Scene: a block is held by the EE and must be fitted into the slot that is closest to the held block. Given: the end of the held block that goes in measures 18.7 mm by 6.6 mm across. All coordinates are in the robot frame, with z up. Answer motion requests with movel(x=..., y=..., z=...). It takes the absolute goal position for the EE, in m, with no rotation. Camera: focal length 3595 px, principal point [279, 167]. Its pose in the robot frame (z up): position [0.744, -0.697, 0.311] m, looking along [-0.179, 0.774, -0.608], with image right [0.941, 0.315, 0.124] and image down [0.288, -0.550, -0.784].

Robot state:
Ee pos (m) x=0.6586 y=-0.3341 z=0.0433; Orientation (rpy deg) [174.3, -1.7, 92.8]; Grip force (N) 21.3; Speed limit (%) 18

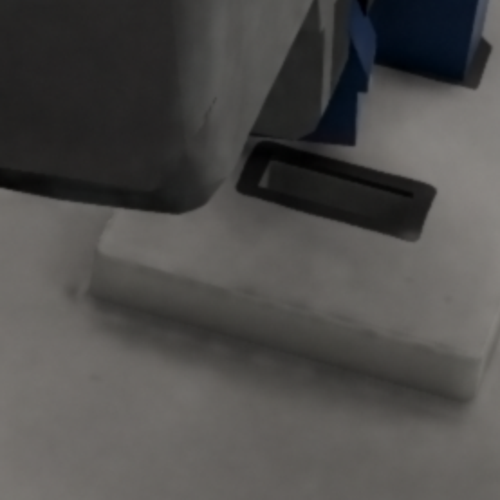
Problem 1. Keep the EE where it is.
movel(x=0.6586, y=-0.3341, z=0.0433)
